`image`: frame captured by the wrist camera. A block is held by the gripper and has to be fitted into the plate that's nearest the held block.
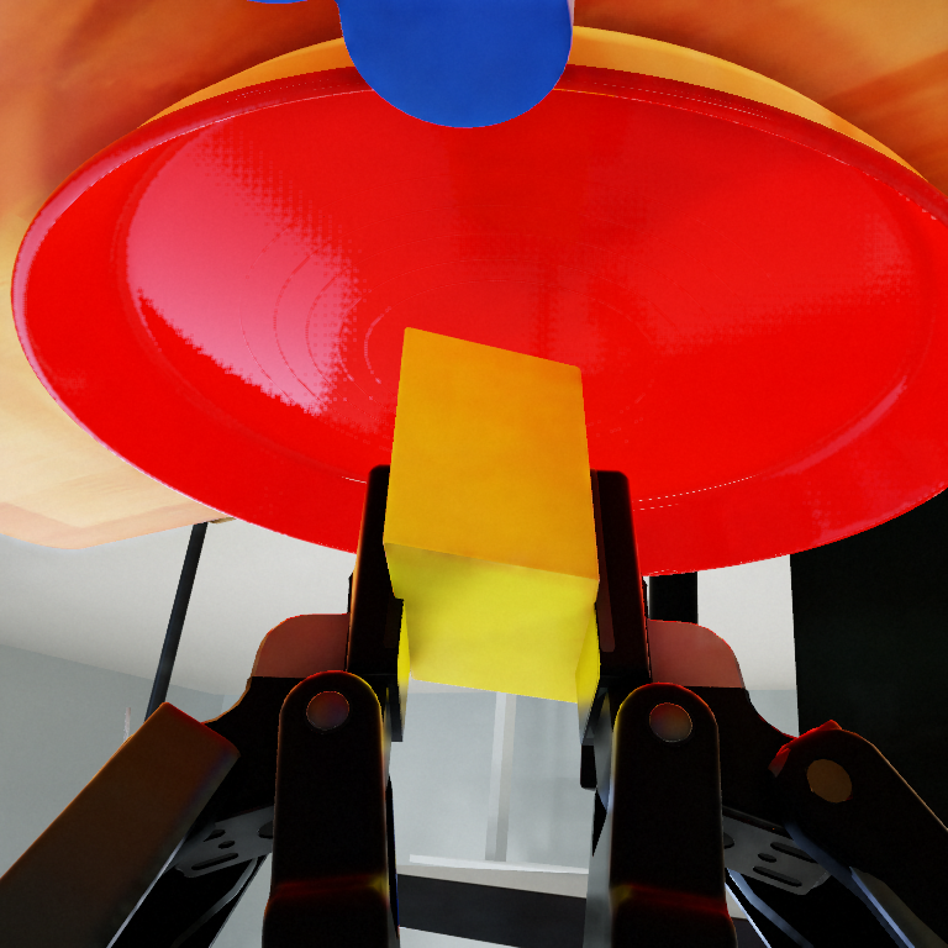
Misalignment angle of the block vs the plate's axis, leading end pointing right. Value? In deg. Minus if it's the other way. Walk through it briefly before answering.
Leading end at [496, 429]
30 mm back along its center line: [496, 578]
If it were straight, that would be at [482, 599]
The difference has a component of 12.2 px right
At about 6.52 px/mm, that's 12.2 / 6.52 = 1.9 mm
Its tail end leans asin(1.9 / 30) = 4° that way, so its leading end points left
Final answer: -4
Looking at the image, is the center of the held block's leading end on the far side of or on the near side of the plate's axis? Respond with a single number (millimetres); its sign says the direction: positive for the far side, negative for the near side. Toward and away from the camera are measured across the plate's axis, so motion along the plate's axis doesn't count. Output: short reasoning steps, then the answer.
Leading end at [496, 429], plate at [503, 446]
Gap along the axis ≈ 8.8 mm
Pushed straight in, it lands at [500, 384]
Its miss has a component of 61.7 px to the near side
Scale that way ≈ 2.43 px/mm
Offset = 61.7 / 2.43 = 25.4 mm
Final answer: -25.4
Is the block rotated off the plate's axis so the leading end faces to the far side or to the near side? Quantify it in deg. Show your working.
If it were straight, the block would be seen about 63° from end-on
It's seen about 48° from end-on
Its tail end leans 63 - 48 = 15° to the near side, so its leading end points to the far side
Final answer: far side, 15°
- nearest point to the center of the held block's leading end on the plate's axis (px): [500, 486]
